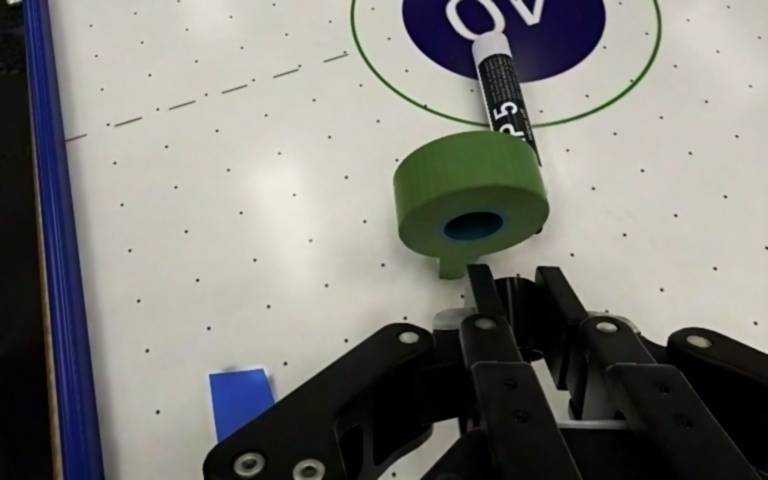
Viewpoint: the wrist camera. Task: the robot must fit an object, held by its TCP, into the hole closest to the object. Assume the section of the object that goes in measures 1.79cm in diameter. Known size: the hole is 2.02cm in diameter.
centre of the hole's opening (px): (473, 226)
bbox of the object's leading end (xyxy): [485, 276, 535, 294]
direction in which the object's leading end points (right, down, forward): [0.04, -0.89, 0.45]
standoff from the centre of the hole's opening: 22 mm
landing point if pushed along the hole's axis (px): (497, 225)
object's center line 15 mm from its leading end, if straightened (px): (519, 330)
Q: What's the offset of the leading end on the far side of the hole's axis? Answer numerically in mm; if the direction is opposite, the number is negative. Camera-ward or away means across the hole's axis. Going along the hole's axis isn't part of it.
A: +3
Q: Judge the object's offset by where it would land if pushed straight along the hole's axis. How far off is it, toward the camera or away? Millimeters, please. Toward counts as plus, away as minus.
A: -3 mm
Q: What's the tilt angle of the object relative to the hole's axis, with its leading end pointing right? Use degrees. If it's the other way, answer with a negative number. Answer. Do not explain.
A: +7
